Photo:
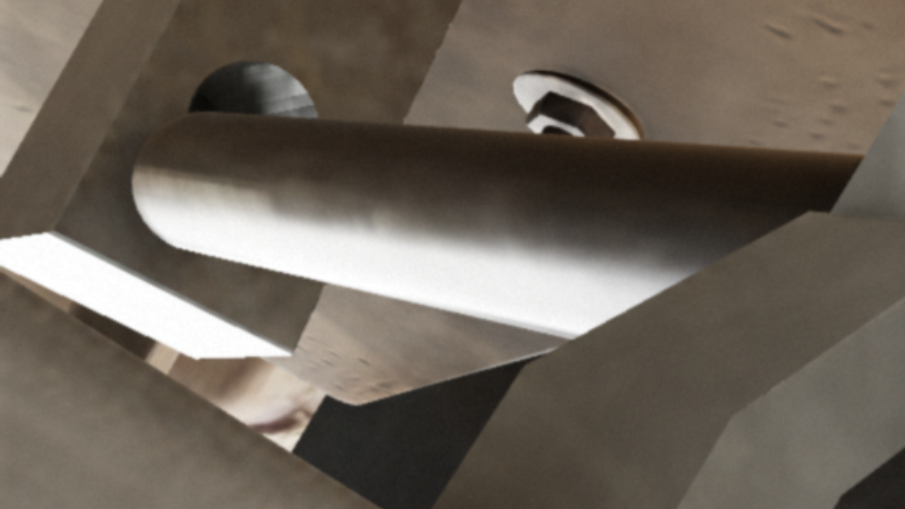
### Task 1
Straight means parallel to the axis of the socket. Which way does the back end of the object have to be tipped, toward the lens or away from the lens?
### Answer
Away from the lens
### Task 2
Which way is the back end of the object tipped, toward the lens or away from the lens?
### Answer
Toward the lens
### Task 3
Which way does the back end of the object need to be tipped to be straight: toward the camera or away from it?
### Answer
The back end needs to be tipped away from the camera.
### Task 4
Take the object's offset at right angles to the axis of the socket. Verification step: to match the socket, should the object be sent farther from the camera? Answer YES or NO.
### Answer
YES
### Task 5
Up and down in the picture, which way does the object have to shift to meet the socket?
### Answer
Up
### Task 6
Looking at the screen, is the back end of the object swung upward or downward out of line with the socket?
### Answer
downward
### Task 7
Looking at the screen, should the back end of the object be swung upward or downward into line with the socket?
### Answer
upward
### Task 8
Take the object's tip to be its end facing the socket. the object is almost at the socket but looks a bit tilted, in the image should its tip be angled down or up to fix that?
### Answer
its tip should be angled down.
